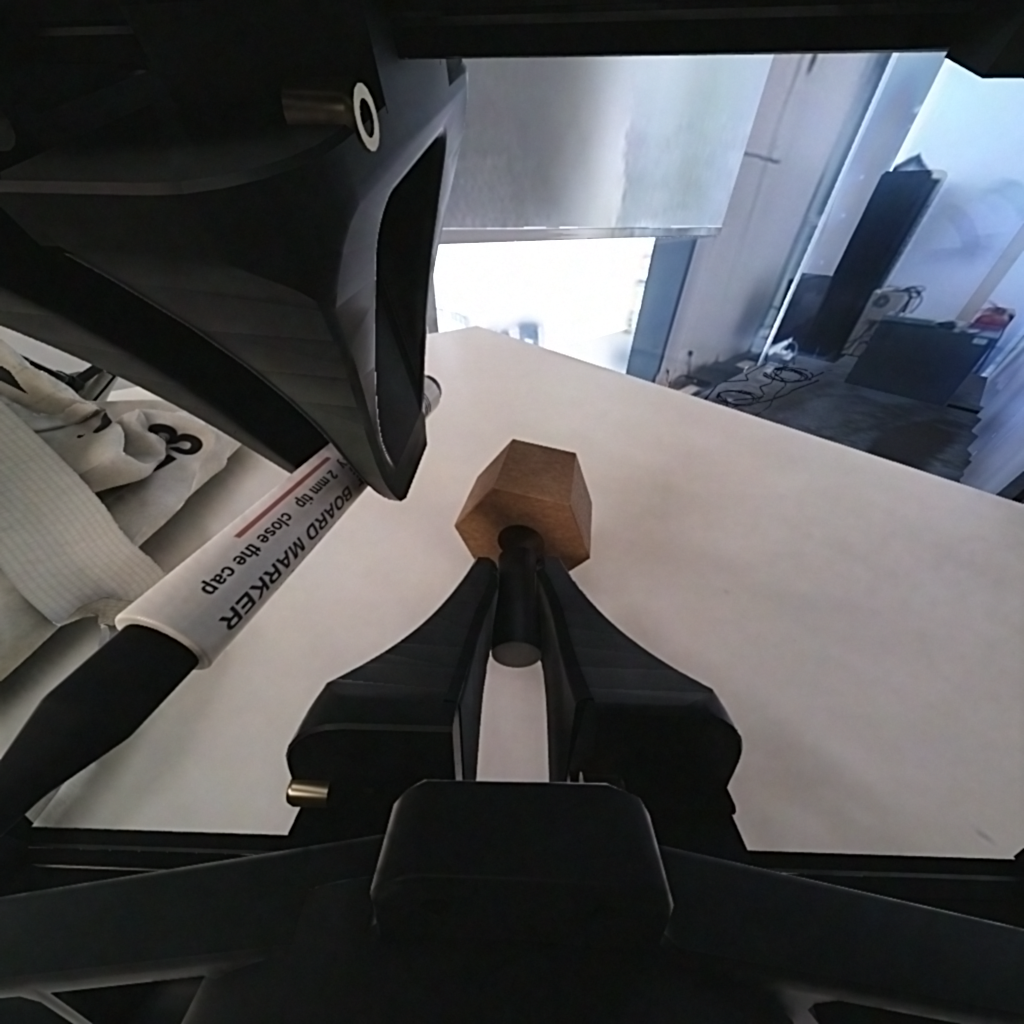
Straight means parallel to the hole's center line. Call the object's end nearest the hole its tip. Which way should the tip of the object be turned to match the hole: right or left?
Right
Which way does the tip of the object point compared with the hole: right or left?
Left
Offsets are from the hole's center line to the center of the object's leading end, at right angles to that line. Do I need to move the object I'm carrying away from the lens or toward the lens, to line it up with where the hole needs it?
I need to move it toward the lens.
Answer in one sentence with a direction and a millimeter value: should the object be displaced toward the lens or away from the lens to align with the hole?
It should be displaced 5 mm toward the lens.
